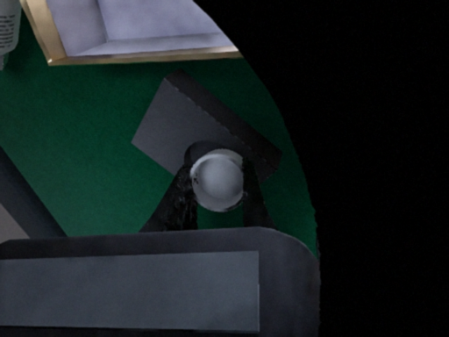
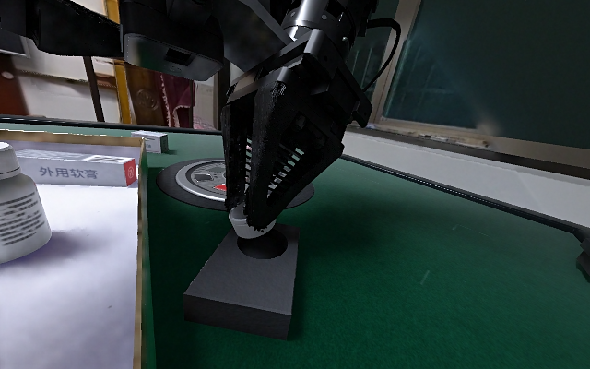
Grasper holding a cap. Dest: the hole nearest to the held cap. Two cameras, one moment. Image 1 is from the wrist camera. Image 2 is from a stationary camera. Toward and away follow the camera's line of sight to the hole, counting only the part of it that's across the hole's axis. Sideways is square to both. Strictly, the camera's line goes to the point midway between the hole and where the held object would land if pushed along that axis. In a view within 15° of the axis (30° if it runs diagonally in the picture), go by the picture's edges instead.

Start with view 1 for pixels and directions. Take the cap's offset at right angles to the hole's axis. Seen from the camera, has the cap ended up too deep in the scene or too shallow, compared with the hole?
Too shallow
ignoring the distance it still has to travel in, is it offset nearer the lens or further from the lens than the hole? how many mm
nearer the lens, 6.1 mm
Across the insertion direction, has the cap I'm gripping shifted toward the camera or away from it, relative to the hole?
It has shifted toward the camera.
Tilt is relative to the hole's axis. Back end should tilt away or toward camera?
away
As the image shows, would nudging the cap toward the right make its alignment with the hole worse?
Yes
